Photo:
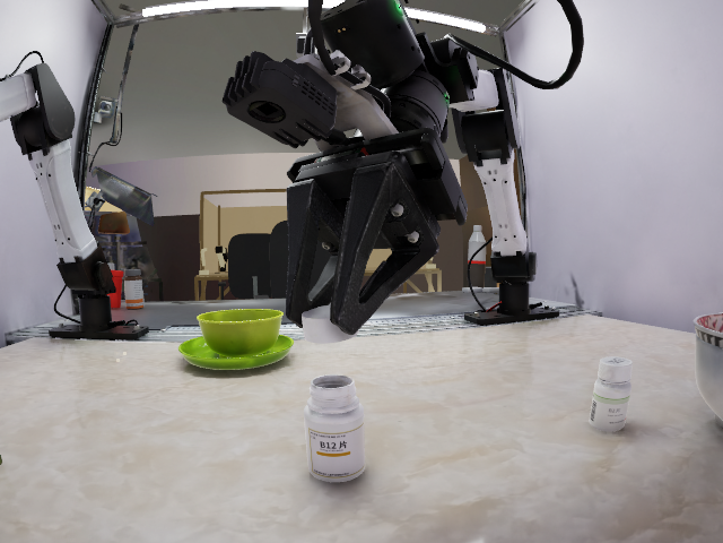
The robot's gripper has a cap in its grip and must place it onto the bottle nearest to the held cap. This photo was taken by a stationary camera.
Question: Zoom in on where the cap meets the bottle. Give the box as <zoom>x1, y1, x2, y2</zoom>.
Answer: <zoom>250, 270, 400, 420</zoom>
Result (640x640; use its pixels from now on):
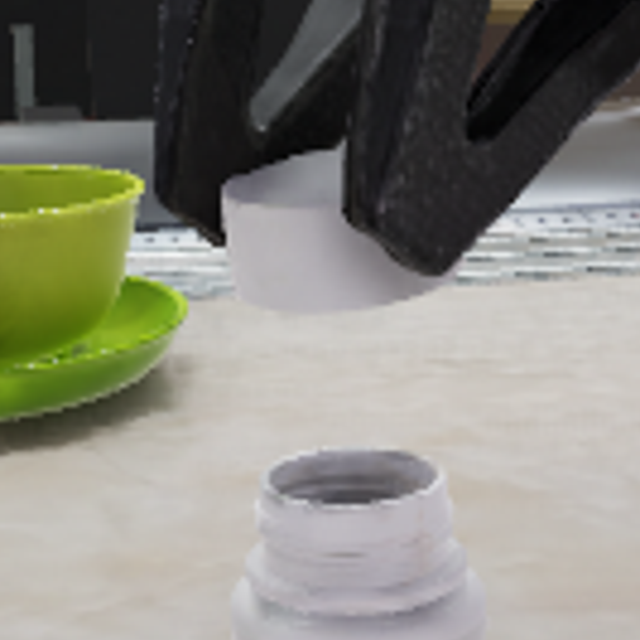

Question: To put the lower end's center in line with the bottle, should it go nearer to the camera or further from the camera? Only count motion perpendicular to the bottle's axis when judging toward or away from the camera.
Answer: Further

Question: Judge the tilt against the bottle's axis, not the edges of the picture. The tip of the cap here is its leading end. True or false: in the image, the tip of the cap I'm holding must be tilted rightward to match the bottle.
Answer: False

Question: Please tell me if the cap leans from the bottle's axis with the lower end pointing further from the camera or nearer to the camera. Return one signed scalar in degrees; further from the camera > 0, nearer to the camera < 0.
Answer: 5

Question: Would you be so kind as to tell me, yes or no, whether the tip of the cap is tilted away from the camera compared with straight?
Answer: Yes

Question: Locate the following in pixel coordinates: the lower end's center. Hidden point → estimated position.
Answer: (348, 274)

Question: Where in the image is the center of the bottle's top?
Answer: (352, 474)

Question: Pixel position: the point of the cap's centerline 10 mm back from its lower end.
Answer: (339, 195)

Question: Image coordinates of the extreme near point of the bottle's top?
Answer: (353, 507)

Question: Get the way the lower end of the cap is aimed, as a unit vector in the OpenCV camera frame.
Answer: [0.10, 0.99, 0.13]

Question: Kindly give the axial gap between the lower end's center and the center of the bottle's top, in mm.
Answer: 27.4 mm

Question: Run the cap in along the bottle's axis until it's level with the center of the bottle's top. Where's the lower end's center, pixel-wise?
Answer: (356, 487)

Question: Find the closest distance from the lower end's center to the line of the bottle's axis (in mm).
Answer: 4.9 mm
